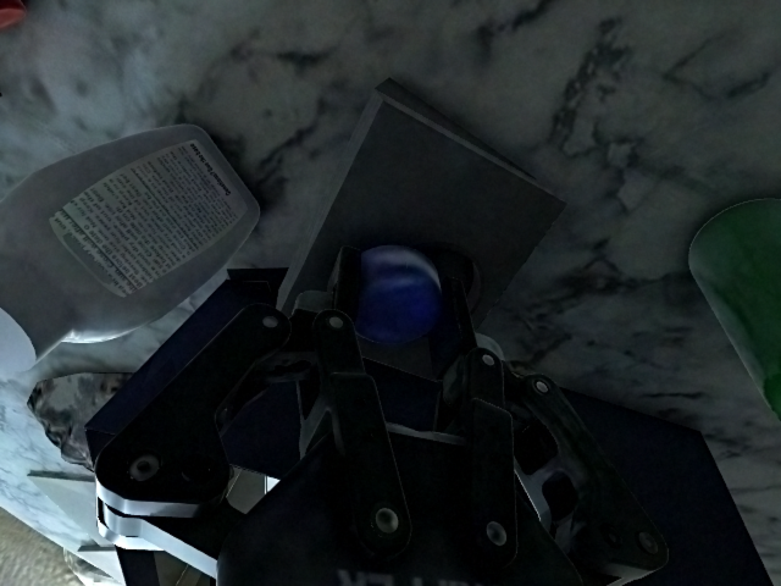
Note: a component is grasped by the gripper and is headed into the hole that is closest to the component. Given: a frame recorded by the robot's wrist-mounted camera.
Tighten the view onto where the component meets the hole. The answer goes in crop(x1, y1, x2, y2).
crop(310, 120, 600, 410)
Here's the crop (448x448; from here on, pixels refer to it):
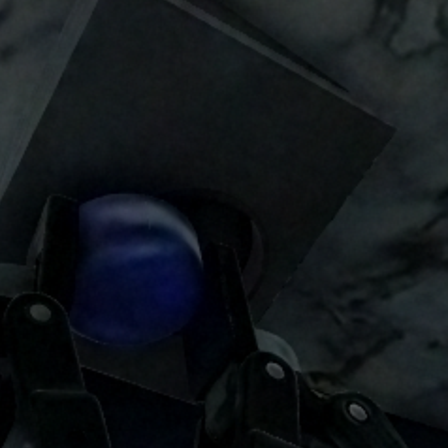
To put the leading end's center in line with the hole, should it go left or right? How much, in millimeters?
Right, 14.4 mm
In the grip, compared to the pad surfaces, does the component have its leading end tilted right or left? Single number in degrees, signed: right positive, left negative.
0
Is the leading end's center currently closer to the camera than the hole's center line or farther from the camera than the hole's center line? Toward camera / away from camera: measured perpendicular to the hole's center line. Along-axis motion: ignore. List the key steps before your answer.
Leading end at [124, 252], hole at [185, 266]
Gap along the axis ≈ 6.7 mm
Pushed straight in, it lands at [121, 240]
Its miss has a component of 45.0 px closer to the camera
Scale that way ≈ 3.13 px/mm
Offset = 45.0 / 3.13 = 14.4 mm
Answer: Closer
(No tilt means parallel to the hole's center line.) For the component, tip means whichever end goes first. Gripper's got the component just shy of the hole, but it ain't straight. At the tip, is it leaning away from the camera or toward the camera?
Toward
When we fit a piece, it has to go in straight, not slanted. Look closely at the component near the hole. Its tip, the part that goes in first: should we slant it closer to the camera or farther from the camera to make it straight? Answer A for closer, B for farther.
B
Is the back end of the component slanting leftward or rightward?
It slants leftward.
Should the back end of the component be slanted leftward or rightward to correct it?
It should be slanted rightward.
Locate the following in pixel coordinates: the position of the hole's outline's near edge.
[164, 198]
